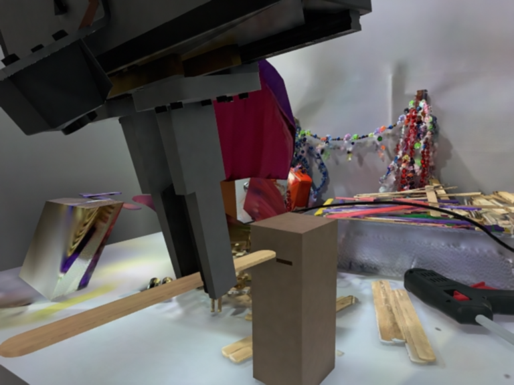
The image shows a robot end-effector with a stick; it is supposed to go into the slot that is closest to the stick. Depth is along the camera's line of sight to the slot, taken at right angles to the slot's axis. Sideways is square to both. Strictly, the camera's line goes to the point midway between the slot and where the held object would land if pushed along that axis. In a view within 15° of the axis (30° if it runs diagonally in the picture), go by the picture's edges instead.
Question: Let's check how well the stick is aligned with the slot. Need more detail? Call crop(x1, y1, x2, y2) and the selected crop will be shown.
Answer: crop(210, 180, 320, 290)
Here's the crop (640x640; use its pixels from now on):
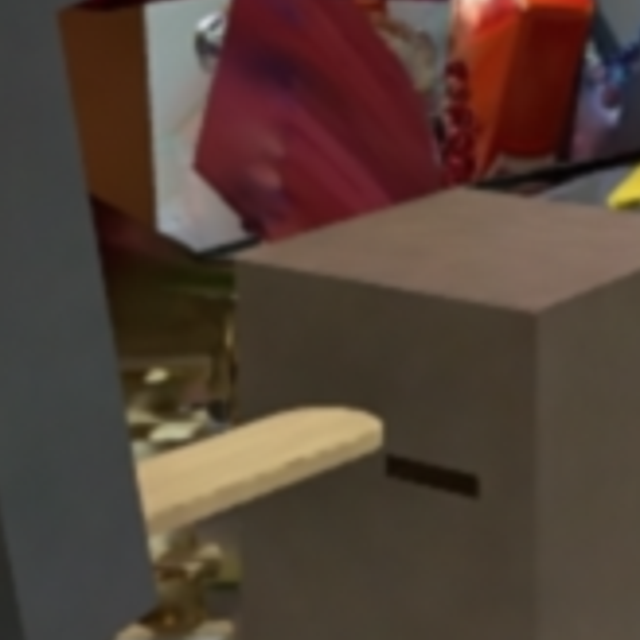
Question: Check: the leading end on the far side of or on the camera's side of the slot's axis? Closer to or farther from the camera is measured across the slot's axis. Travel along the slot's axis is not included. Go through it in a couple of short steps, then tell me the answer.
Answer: Leading end at (358, 419), slot at (431, 476)
Gap along the axis ≈ 15.8 mm
Pushed straight in, it lands at (453, 378)
Its miss has a component of 60.9 px towards the camera
Scale that way ≈ 7.83 px/mm
Offset = 60.9 / 7.83 = 7.8 mm
Final answer: Camera's side
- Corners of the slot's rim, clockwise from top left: (385, 453), (479, 476), (478, 499), (385, 476)
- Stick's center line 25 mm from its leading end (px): (181, 484)
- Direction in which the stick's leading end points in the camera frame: [0.63, -0.09, 0.77]
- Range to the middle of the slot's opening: 21.2 cm
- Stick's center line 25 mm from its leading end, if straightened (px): (180, 494)
